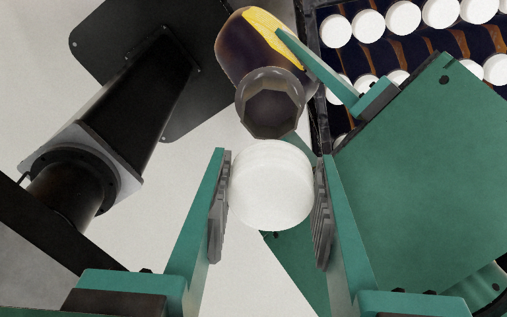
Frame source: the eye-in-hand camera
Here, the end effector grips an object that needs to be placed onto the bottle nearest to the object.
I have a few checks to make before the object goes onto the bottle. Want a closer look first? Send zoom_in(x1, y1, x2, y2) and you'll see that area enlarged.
zoom_in(180, 50, 380, 250)
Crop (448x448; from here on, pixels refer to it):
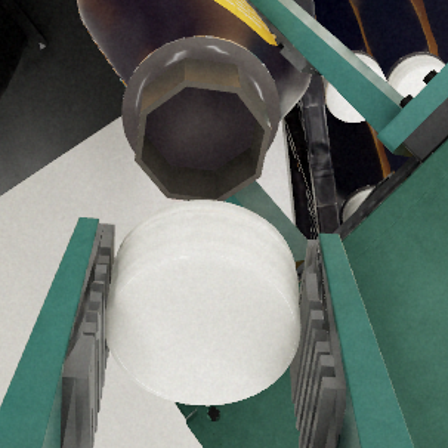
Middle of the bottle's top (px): (201, 145)
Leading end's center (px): (204, 277)
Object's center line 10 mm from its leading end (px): (202, 307)
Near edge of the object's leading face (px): (199, 198)
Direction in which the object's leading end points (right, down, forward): [0.07, -0.54, 0.84]
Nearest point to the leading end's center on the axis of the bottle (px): (206, 214)
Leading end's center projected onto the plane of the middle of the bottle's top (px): (199, 202)
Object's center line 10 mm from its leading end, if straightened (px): (206, 306)

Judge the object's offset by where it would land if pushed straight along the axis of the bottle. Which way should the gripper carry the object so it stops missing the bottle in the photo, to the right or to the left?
It should carry it to the right.

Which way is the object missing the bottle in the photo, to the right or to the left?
It's missing it to the left.

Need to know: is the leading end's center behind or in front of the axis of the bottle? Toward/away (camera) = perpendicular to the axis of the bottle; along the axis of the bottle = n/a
Behind

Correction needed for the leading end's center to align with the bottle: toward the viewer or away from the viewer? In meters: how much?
0.0147 m toward

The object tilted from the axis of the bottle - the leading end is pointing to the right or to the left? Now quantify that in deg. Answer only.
4° right

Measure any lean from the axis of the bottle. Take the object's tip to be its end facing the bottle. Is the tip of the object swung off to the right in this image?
Yes.
